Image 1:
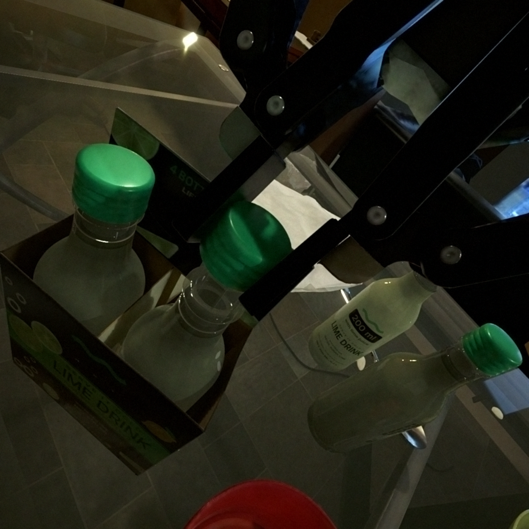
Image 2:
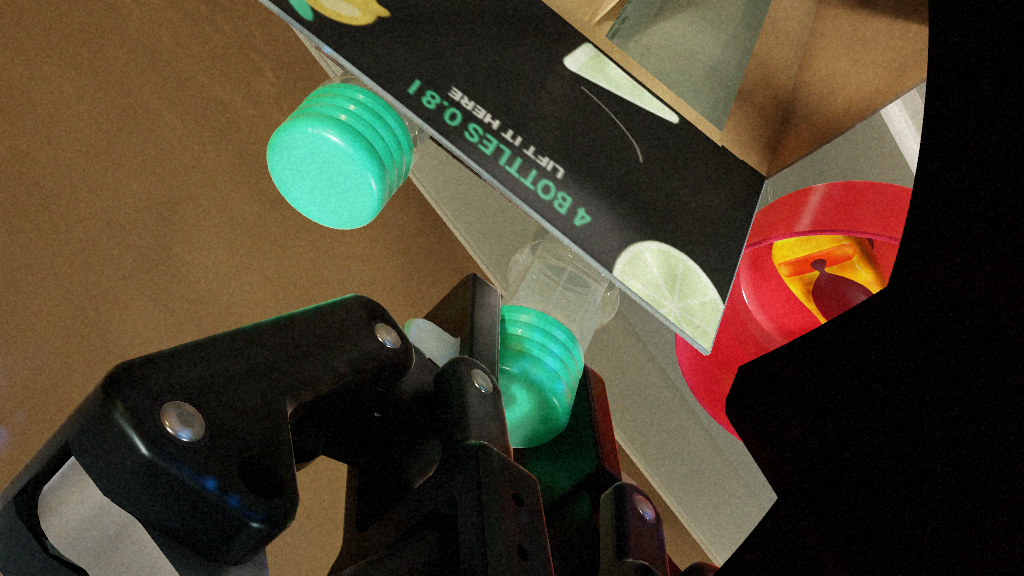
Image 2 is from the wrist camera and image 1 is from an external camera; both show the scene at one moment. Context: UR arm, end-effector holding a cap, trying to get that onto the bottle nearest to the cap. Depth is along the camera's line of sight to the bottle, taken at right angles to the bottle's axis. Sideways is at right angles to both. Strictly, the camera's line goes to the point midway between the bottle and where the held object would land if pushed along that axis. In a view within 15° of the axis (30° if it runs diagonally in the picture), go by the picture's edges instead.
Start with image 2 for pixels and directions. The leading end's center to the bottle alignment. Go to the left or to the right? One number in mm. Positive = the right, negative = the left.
1.6
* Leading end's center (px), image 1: (233, 260)
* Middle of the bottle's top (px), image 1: (232, 269)
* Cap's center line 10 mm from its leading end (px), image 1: (249, 243)
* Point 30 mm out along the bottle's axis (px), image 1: (275, 207)
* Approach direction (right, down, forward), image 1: [-0.47, 0.60, 0.64]
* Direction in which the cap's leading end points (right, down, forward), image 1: [-0.58, 0.56, 0.60]
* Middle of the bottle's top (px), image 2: (537, 336)
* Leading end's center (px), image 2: (523, 347)
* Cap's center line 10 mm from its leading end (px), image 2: (511, 383)
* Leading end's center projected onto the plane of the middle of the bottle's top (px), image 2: (530, 334)
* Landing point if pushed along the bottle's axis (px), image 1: (228, 267)
